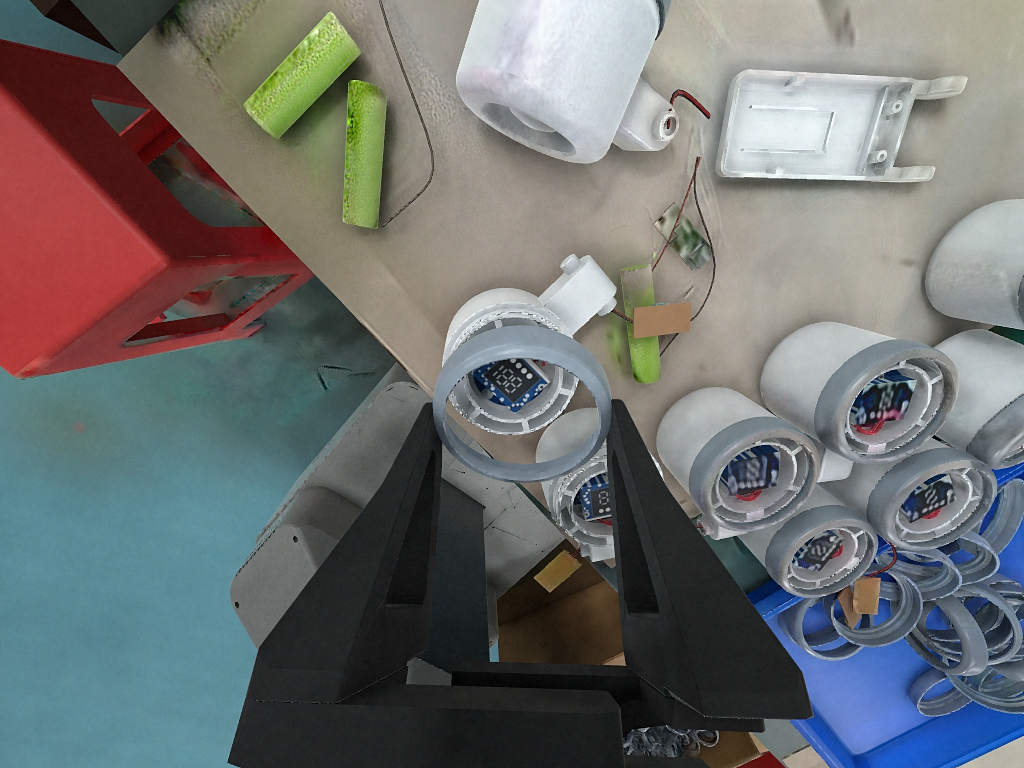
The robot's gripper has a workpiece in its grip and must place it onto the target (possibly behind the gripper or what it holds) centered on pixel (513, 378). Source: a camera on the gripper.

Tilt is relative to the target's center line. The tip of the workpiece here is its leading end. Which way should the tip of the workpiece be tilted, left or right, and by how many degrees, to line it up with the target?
Left, 11.2 degrees
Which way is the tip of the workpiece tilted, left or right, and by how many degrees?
Right, 11.2 degrees
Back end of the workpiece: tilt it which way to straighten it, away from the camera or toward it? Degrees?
Toward the camera, 10.0°
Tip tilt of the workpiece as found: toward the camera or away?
As found, the tip is tilted 10.0° toward the camera.
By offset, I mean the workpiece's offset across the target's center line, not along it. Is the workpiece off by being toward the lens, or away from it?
Away from the lens, 1 mm.
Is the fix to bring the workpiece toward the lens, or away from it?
Toward the lens, 1 mm.
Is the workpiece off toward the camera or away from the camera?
away from the camera
